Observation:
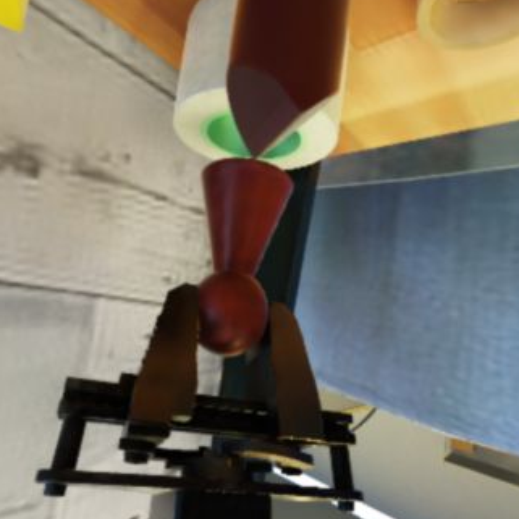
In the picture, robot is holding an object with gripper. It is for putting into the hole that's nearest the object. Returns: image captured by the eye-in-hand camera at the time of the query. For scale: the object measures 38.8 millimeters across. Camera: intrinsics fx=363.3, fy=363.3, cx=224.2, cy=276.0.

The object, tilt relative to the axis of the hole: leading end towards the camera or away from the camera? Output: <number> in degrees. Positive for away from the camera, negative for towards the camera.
8
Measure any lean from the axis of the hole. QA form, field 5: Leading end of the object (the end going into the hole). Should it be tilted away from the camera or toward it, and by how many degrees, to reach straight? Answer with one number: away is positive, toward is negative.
-8°
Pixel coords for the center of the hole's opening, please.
(253, 138)
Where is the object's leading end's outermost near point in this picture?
(250, 156)
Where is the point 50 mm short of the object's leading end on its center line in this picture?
(230, 298)
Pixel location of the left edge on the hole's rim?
(206, 132)
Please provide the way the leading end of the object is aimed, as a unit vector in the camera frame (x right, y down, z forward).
[0.14, -0.97, 0.22]
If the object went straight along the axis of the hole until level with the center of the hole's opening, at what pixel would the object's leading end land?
(253, 133)
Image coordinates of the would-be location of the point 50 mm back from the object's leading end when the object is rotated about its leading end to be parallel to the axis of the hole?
(230, 299)
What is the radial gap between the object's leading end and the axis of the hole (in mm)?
4.3 mm
